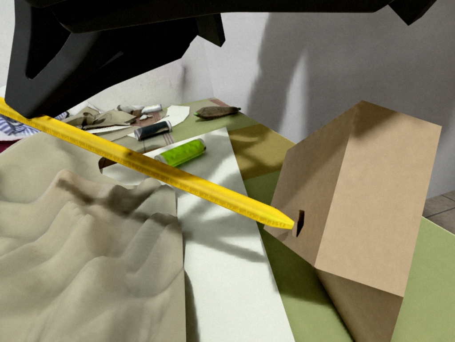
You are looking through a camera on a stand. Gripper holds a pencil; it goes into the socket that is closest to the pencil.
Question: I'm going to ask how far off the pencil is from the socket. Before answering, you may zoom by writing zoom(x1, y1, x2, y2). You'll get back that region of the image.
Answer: zoom(200, 180, 330, 310)
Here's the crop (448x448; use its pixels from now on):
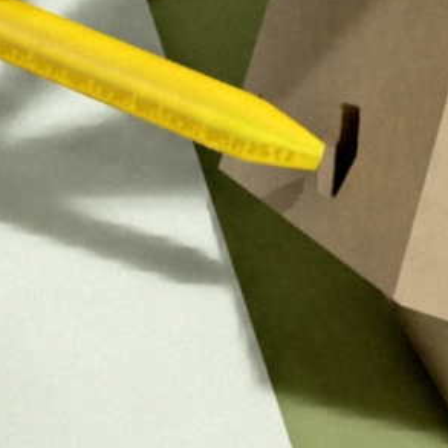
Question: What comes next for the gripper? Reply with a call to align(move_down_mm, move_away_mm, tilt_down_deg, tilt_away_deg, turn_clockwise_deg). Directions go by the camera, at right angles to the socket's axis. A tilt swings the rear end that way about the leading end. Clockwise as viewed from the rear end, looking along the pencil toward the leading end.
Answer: align(-1.4, 1.4, 4, -8, 0)
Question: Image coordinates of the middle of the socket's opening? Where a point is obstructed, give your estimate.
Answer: (337, 149)
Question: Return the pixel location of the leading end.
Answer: (321, 158)
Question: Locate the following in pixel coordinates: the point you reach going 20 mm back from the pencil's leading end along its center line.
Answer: (148, 86)
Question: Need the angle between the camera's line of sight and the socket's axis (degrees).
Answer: 70
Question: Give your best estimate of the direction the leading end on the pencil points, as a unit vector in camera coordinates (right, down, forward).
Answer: [0.92, 0.36, -0.14]
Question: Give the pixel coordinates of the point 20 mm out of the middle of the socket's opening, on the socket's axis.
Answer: (164, 92)
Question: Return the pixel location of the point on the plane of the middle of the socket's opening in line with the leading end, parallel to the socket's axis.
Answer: (338, 163)
